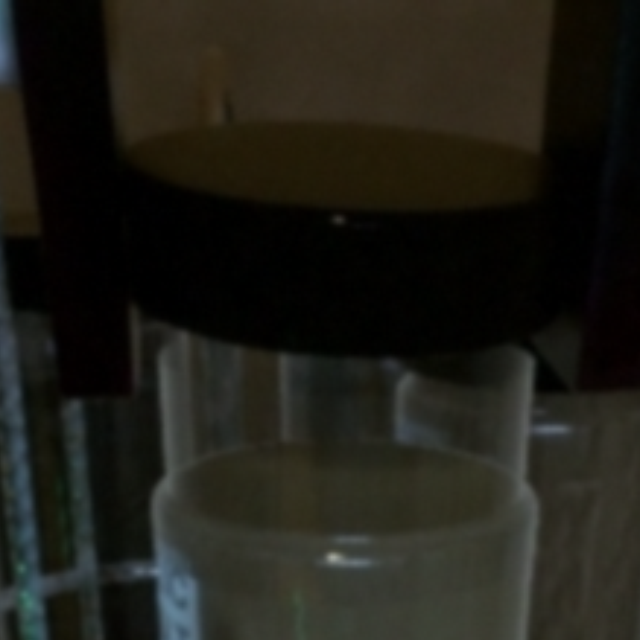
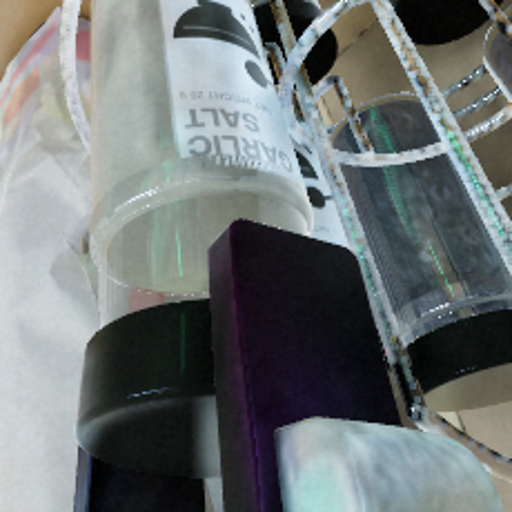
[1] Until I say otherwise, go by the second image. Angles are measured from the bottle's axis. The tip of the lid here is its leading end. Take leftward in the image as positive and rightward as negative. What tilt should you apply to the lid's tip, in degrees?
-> 7°
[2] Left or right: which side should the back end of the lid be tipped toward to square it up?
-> Right
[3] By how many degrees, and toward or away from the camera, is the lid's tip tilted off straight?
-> 3 degrees, away from the camera.
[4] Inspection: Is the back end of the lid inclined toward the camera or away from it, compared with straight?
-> The back end is inclined 3° toward the camera.
